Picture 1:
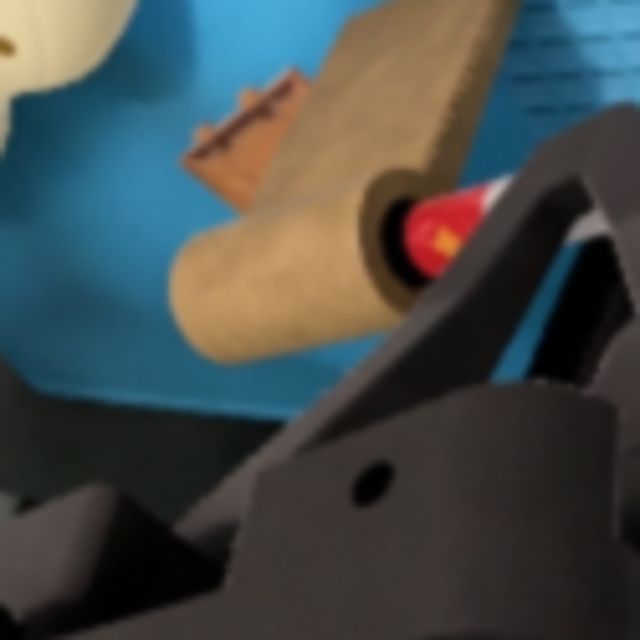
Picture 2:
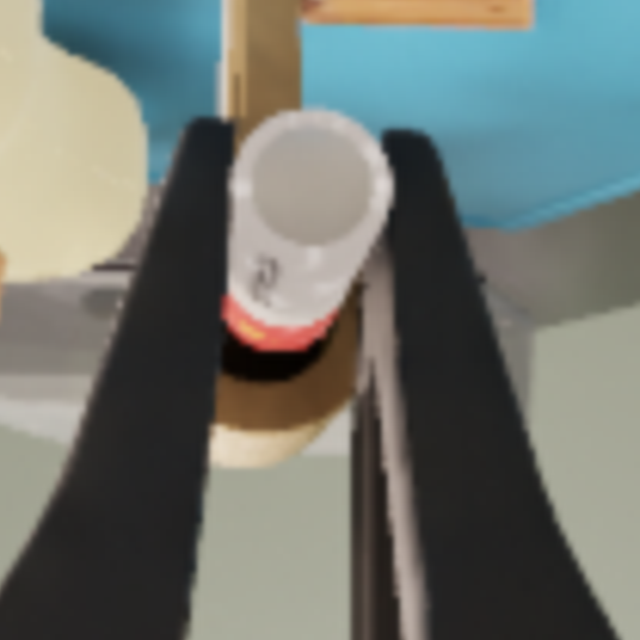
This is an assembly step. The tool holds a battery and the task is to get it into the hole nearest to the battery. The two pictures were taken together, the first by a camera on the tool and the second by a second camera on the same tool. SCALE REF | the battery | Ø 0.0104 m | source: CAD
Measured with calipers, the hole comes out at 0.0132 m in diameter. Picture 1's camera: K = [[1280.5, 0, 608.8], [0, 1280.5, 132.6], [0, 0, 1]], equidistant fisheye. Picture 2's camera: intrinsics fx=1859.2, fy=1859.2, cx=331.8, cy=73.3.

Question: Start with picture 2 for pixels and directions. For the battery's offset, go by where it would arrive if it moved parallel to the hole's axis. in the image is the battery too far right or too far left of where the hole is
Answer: too far right

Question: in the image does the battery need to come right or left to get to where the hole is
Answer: left

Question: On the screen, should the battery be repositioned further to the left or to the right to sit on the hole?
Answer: It should be repositioned further to the left.

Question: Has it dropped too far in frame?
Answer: No

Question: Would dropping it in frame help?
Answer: Yes

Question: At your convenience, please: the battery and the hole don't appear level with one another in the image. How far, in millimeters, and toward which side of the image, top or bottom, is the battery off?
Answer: Toward the top, 1.1 mm
